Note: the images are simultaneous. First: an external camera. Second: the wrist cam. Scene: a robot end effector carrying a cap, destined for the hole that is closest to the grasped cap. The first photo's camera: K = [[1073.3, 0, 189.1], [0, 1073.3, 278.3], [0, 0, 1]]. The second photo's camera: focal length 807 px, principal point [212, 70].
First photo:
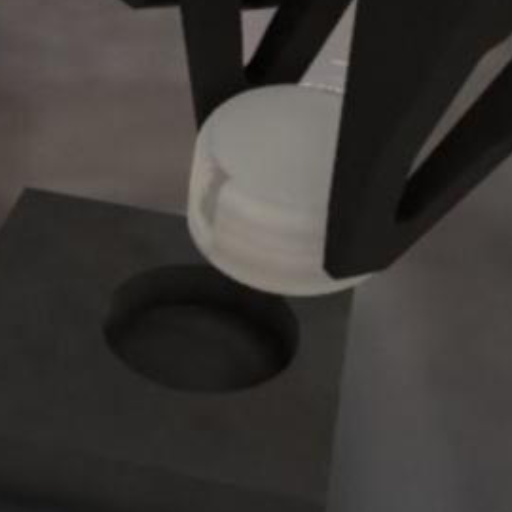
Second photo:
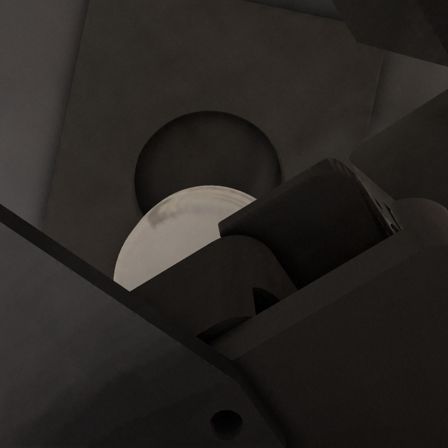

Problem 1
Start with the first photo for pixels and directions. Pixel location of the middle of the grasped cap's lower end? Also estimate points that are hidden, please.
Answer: [291, 222]
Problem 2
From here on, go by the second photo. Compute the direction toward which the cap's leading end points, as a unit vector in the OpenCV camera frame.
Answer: [0.14, 0.03, 0.99]
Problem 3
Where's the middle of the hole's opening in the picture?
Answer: [209, 187]
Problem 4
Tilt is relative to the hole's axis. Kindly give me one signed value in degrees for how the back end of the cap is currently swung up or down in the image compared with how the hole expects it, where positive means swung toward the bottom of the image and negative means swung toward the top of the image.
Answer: -3°
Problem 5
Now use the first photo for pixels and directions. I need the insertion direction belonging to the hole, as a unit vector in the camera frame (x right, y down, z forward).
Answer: [-0.09, 0.79, 0.60]
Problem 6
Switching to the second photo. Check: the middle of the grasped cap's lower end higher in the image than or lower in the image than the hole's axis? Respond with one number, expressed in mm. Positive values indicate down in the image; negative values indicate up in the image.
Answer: 15.5
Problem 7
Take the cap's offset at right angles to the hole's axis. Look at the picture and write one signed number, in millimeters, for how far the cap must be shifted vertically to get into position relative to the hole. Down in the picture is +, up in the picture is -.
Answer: -15.5 mm
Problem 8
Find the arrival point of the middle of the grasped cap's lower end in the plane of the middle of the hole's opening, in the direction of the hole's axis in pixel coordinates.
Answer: [209, 243]
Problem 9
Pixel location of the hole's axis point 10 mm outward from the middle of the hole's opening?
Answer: [210, 194]
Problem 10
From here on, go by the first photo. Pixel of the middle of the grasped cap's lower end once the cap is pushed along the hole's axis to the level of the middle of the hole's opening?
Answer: [272, 328]
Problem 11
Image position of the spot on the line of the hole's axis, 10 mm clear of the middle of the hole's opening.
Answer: [205, 287]
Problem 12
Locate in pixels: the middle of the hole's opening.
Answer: [201, 323]
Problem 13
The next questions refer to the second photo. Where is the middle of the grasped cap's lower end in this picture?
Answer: [212, 270]
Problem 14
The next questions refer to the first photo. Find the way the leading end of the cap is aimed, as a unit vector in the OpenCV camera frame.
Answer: [-0.04, 0.68, 0.73]
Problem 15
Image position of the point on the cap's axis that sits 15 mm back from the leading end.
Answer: [299, 165]
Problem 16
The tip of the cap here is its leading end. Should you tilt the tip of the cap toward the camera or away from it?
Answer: toward
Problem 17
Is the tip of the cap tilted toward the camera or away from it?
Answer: away
